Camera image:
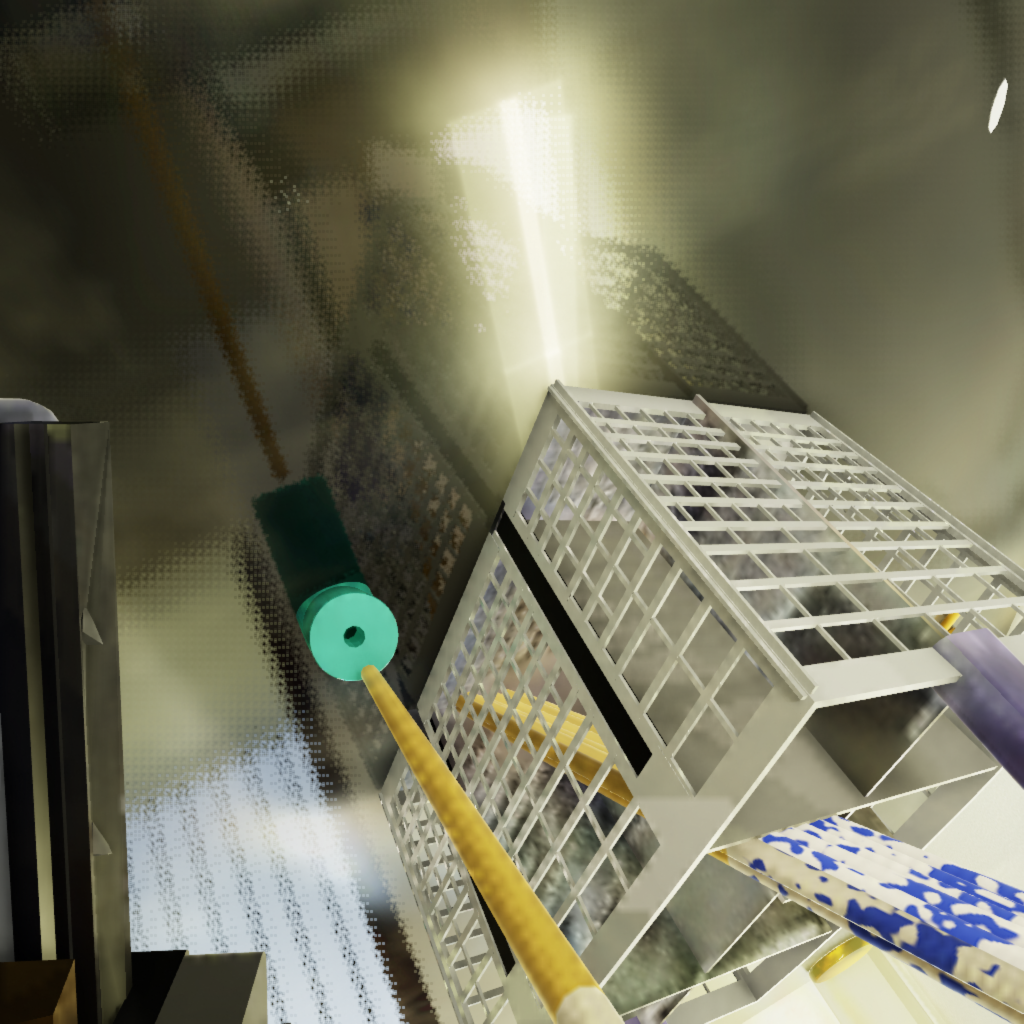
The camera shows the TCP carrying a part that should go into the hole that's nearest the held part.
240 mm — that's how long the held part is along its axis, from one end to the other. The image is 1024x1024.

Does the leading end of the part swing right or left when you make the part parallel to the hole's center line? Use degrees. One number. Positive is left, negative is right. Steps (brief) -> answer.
Leading end at (368, 672)
50 mm back along its center line: (408, 736)
If it were straight, that would be at (395, 704)
The difference has a component of 13.7 px right
At about 4.46 px/mm, that's 13.7 / 4.46 = 3.1 mm
Its tail end leans asin(3.1 / 50) = 4° that way, so its leading end points left
So: -4
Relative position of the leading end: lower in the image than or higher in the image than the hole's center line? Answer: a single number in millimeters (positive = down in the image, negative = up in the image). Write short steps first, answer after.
Leading end at (368, 672), hole at (354, 636)
Gap along the axis ≈ 3.7 mm
Pushed straight in, it lands at (367, 670)
Its miss has a component of 33.9 px down in the image
Scale that way ≈ 3.6 px/mm
Offset = 33.9 / 3.6 = 9.4 mm
So: 9.4
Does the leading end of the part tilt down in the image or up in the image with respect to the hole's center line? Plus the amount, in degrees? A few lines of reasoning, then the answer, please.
Leading end at (368, 672)
50 mm back along its center line: (408, 736)
If it were straight, that would be at (395, 704)
The difference has a component of 33.2 px down in the image
At about 4.5 px/mm, that's 33.2 / 4.5 = 7.4 mm
Its tail end leans asin(7.4 / 50) = 9° that way, so its leading end points up in the image
So: 9° up
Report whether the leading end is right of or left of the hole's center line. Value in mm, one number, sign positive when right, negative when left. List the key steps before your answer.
Leading end at (368, 672), hole at (354, 636)
Gap along the axis ≈ 3.7 mm
Pushed straight in, it lands at (367, 670)
Its miss has a component of 13.0 px right
Scale that way ≈ 3.61 px/mm
Offset = 13.0 / 3.61 = 3.6 mm
So: 3.6
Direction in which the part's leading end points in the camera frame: [-0.33, -0.12, 0.94]
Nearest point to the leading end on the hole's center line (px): (355, 638)
